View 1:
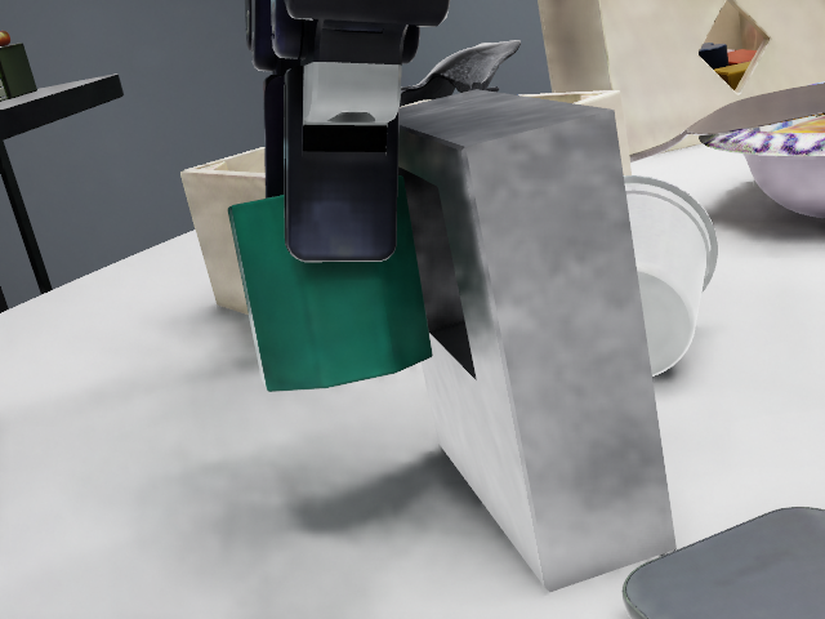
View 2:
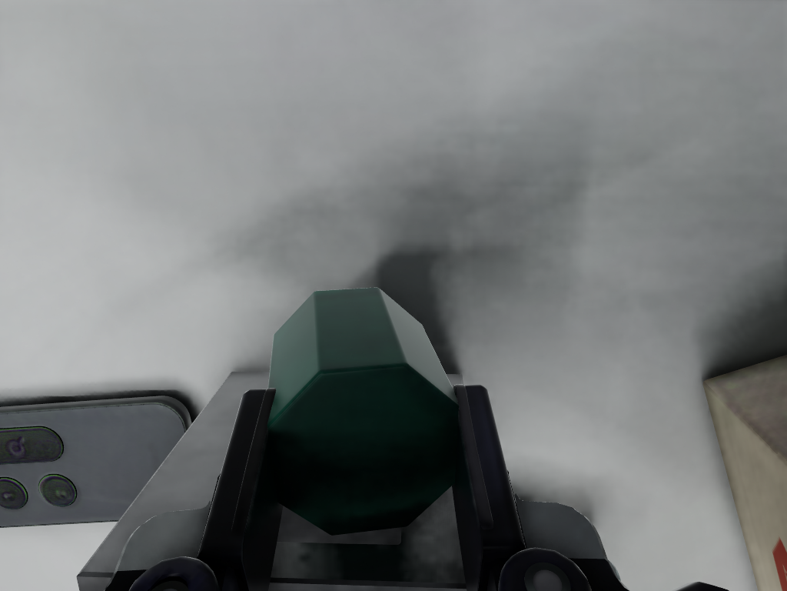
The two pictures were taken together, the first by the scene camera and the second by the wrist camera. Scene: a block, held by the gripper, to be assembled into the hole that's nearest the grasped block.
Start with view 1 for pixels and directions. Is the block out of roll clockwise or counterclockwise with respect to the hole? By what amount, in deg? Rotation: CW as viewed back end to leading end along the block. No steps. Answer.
Counterclockwise, 11°
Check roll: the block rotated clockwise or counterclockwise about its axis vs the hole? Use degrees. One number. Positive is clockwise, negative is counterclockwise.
-11
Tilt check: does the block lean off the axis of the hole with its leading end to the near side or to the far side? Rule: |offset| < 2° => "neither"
neither
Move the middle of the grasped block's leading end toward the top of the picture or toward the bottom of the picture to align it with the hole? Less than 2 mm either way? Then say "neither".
neither
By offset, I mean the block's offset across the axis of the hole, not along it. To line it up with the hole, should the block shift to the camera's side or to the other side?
the camera's side
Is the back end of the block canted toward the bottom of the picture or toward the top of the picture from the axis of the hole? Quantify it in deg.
Up, 5°
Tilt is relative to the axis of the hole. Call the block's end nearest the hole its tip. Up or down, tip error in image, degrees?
Down 5°
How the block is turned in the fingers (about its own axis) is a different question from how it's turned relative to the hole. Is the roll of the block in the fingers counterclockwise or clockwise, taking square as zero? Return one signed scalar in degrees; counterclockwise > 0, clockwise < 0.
6
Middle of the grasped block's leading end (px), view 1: [411, 265]
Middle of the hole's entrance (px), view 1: [432, 266]
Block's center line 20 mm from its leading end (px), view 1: [323, 281]
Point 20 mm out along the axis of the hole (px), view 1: [343, 290]
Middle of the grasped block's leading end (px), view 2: [360, 467]
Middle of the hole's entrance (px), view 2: [322, 479]
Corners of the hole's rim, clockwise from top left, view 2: [264, 431], [406, 433], [400, 545], [210, 539]
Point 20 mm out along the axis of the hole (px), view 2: [317, 402]
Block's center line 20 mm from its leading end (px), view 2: [357, 393]
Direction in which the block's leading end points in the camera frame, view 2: [0.02, 0.92, 0.38]
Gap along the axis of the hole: 0.3 cm
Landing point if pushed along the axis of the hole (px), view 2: [361, 477]
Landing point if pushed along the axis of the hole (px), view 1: [422, 262]
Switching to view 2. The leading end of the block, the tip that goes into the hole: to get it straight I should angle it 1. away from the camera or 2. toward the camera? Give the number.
2
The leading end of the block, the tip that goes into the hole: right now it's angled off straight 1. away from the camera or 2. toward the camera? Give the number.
1
